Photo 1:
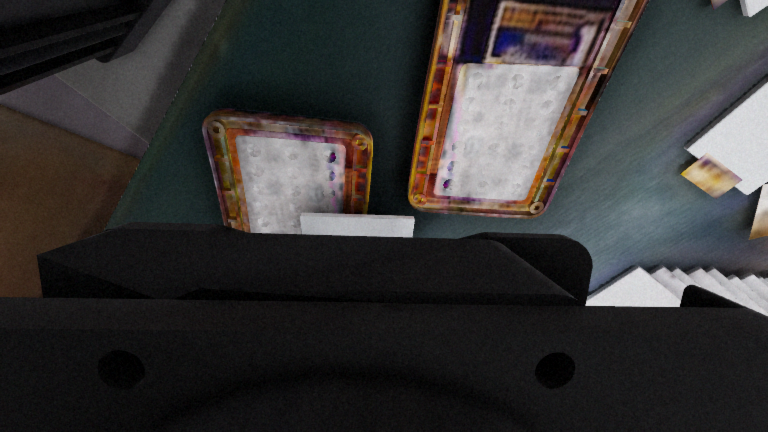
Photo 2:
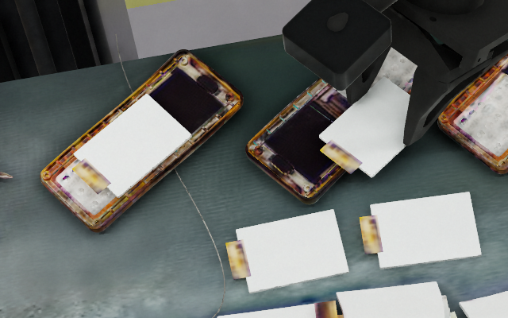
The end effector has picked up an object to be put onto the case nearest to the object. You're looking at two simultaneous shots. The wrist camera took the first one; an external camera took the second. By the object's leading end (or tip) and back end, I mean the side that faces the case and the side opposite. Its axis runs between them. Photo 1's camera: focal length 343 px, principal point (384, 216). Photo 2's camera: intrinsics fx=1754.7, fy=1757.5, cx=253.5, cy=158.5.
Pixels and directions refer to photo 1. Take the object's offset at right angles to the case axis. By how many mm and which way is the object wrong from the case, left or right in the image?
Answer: 25.0 mm right
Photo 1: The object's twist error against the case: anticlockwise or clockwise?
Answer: The twist error is anticlockwise.
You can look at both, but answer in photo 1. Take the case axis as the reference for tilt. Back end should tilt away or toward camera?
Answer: away
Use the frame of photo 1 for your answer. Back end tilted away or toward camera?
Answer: toward
